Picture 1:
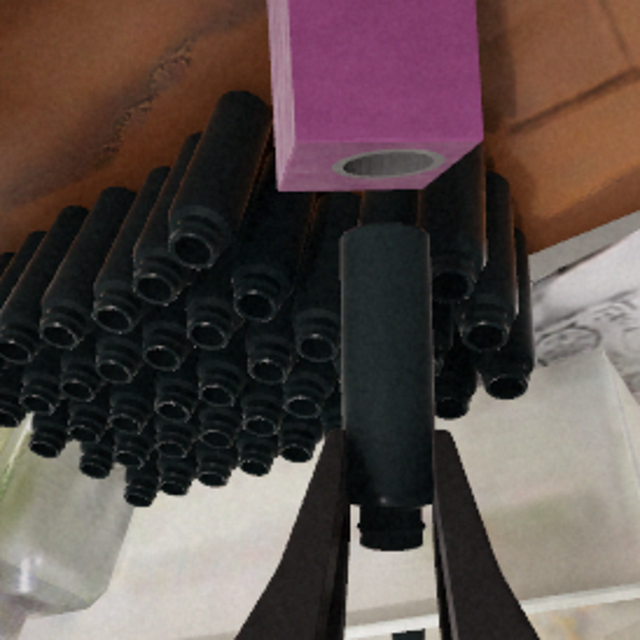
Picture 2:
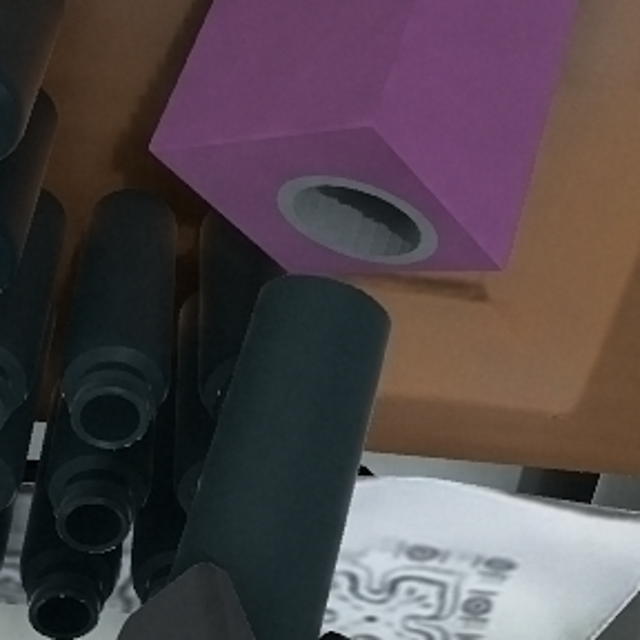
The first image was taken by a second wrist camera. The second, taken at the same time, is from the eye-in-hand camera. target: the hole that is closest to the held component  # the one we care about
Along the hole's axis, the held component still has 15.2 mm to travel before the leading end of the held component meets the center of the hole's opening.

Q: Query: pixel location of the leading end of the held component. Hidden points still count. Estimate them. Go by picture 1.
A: (384, 234)

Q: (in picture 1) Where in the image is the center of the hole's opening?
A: (388, 165)

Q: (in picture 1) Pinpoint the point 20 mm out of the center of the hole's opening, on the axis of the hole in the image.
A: (393, 257)

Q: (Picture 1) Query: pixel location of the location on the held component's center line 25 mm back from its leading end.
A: (387, 352)

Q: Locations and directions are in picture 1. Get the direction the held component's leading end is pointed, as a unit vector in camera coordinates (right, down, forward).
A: [-0.01, -0.99, 0.15]

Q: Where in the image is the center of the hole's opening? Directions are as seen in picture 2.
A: (356, 222)

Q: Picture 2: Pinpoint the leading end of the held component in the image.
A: (325, 308)

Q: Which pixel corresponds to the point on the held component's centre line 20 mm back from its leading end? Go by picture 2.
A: (288, 441)

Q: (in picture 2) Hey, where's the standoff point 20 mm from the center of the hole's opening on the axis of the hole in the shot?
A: (313, 346)

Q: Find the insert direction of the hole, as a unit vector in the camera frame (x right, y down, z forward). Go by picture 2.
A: [0.32, -0.85, 0.42]

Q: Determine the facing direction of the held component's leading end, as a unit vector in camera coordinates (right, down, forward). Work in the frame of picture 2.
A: [0.26, -0.80, 0.54]

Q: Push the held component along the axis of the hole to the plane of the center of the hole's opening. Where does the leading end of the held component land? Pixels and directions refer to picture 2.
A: (357, 213)

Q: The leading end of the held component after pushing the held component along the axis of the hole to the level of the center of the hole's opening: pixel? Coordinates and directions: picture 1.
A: (380, 163)

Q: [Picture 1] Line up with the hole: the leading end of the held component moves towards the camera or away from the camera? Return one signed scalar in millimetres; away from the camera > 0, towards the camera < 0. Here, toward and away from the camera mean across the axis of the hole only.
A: 2.2

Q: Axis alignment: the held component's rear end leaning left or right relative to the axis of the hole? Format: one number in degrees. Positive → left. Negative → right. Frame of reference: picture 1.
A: 1.8

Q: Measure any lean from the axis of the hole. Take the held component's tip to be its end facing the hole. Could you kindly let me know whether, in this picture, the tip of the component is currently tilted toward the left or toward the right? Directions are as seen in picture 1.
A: The tip is tilted toward the right.

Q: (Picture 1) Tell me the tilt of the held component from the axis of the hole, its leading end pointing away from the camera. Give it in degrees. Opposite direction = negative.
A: 8.0

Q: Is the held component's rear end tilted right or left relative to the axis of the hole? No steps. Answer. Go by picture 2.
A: Right
